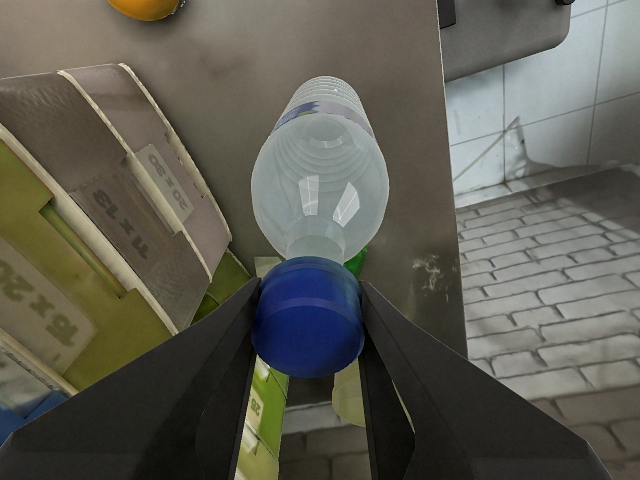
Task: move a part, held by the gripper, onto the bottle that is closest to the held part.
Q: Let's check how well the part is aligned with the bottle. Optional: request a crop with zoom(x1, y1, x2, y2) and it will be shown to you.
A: zoom(190, 170, 400, 380)
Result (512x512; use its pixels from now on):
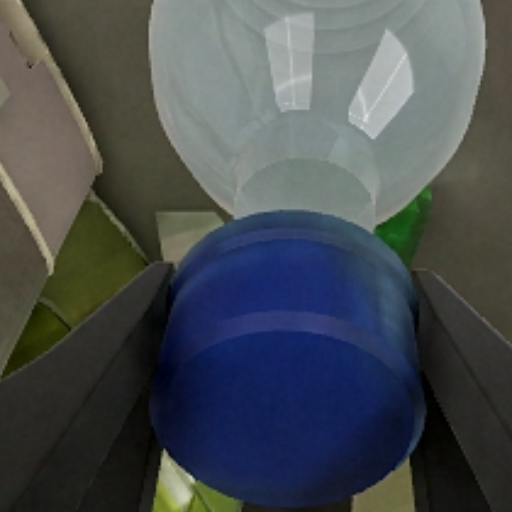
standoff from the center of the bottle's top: 0.033 m
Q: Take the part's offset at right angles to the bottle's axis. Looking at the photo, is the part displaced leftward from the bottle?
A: Yes
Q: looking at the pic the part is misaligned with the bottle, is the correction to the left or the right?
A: to the right
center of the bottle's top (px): (304, 218)
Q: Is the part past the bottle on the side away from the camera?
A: No
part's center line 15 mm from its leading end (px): (288, 394)
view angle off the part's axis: 41°
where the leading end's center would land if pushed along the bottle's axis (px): (303, 184)
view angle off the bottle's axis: 36°
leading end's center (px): (292, 314)
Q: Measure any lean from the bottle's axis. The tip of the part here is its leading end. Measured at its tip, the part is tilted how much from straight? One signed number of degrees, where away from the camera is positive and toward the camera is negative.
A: +2°
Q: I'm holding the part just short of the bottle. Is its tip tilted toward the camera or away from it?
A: Away from the camera.
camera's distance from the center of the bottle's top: 14.4 cm
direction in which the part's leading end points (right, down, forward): [0.01, -0.51, 0.86]
